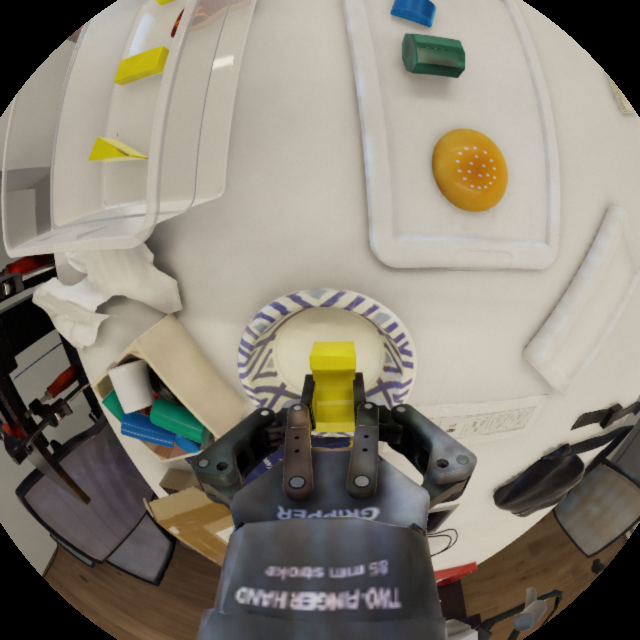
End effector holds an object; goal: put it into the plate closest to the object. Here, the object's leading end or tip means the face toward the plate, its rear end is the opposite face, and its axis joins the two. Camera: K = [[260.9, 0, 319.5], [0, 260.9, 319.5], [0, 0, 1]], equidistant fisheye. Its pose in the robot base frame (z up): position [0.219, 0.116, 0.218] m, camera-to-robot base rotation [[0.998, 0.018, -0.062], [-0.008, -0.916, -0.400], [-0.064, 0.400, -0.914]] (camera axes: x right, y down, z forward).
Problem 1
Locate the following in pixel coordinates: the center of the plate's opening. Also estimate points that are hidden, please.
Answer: (325, 380)
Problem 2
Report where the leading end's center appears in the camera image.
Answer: (335, 378)
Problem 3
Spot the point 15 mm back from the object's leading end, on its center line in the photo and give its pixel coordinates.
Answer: (334, 387)
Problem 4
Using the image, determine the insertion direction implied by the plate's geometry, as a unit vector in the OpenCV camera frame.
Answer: [0.06, -0.40, 0.91]
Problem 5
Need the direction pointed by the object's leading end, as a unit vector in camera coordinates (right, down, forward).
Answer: [0.08, -0.23, 0.97]
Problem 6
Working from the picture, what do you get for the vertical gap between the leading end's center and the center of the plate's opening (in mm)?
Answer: 10.5
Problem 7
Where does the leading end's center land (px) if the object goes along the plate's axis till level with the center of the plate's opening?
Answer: (335, 370)
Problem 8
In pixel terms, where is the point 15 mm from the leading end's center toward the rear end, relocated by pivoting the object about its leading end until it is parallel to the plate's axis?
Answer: (334, 390)
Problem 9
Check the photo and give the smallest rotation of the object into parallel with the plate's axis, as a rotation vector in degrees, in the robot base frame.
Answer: [10, 1, 0]
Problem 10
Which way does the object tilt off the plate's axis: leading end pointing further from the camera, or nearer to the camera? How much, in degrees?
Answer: 10 deg further
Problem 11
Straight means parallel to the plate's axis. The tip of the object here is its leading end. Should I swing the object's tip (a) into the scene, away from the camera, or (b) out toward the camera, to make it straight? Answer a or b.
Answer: b
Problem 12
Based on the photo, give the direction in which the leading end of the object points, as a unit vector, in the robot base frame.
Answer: [0.02, -0.18, -0.98]
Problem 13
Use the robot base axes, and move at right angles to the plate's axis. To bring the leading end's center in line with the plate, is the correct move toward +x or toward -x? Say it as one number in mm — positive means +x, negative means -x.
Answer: -7.5
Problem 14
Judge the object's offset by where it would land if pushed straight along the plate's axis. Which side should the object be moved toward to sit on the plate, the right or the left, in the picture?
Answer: left
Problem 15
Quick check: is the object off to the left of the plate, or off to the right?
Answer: It's off to the right.
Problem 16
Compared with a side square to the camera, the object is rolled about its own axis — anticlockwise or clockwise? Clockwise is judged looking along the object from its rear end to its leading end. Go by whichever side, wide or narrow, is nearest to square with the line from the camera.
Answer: anticlockwise
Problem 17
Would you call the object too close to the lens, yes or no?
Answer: Yes
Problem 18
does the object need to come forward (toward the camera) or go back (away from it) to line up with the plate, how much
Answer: back, 10.6 mm
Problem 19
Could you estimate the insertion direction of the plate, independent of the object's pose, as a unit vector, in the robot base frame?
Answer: [0.00, 0.00, -1.00]
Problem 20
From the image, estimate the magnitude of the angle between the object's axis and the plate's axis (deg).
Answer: 10
